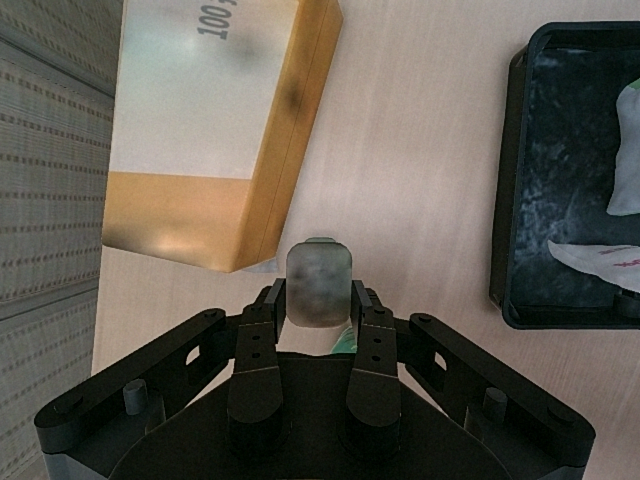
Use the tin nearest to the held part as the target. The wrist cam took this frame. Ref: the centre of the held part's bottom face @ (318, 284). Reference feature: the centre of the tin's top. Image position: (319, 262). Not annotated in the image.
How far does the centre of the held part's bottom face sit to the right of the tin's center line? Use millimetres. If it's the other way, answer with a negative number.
2
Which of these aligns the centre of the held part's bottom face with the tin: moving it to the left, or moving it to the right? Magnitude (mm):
left, 2 mm
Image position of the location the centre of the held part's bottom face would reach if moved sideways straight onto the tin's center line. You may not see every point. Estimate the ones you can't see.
(314, 304)
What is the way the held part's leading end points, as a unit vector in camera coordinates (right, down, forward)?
[0.01, -0.13, 0.99]
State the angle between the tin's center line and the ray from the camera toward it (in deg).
12.7°
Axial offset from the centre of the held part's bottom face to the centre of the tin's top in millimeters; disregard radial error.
Unclear from nearly end-on: probably 95 to 123 mm. A side view would settle it.
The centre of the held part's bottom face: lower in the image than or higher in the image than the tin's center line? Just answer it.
higher
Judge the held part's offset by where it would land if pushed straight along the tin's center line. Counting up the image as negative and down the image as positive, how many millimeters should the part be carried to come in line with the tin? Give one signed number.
+13 mm
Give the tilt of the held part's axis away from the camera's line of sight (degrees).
17.8°
